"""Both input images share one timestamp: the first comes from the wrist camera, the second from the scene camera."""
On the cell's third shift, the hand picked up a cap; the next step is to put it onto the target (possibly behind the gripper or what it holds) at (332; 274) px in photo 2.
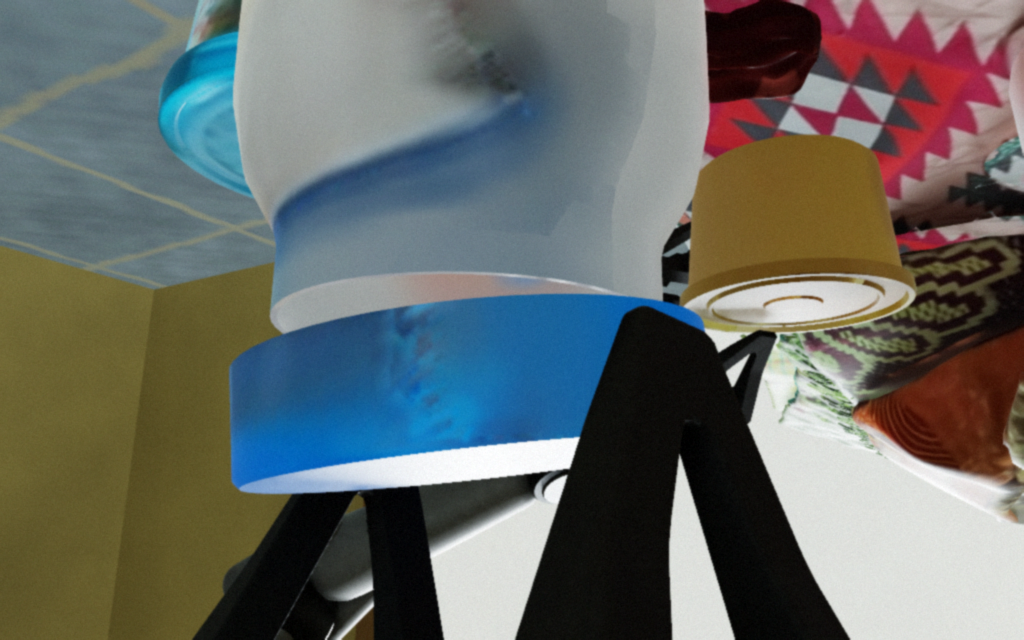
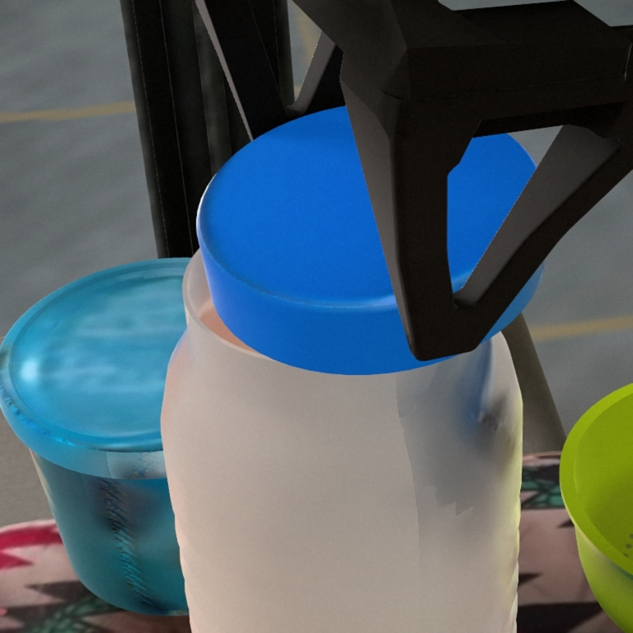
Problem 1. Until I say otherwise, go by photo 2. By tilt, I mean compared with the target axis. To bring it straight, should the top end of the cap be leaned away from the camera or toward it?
Lean it 5.8 degrees away from the camera.

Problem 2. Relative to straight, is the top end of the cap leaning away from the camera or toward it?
It leans 5.8 degrees toward the camera.

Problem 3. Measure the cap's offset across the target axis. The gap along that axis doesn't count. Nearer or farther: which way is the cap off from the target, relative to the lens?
Nearer

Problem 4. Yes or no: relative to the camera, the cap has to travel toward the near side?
No

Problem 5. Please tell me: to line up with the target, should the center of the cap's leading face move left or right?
left

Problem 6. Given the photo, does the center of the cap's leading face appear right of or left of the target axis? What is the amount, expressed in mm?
right, 10.2 mm

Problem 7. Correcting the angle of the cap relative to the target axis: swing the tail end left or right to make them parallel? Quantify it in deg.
right, 3.8°

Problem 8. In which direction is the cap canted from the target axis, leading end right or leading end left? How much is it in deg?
right, 3.8°
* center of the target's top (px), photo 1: (469, 331)
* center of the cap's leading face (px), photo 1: (471, 360)
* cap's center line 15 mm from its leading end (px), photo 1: (480, 449)
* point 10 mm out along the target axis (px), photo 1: (467, 384)
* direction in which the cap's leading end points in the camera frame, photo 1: [-0.11, -0.96, 0.24]
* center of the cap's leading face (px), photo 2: (375, 258)
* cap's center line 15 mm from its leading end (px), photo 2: (368, 206)
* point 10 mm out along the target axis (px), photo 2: (330, 238)
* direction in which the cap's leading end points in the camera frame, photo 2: [0.12, 0.75, 0.65]
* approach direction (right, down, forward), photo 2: [0.06, 0.82, 0.58]
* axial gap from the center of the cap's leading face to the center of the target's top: 8.1 mm
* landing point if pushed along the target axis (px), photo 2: (376, 287)
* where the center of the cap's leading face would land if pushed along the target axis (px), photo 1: (472, 314)

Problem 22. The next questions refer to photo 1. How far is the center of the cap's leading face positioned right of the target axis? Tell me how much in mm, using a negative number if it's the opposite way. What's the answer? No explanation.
0.6
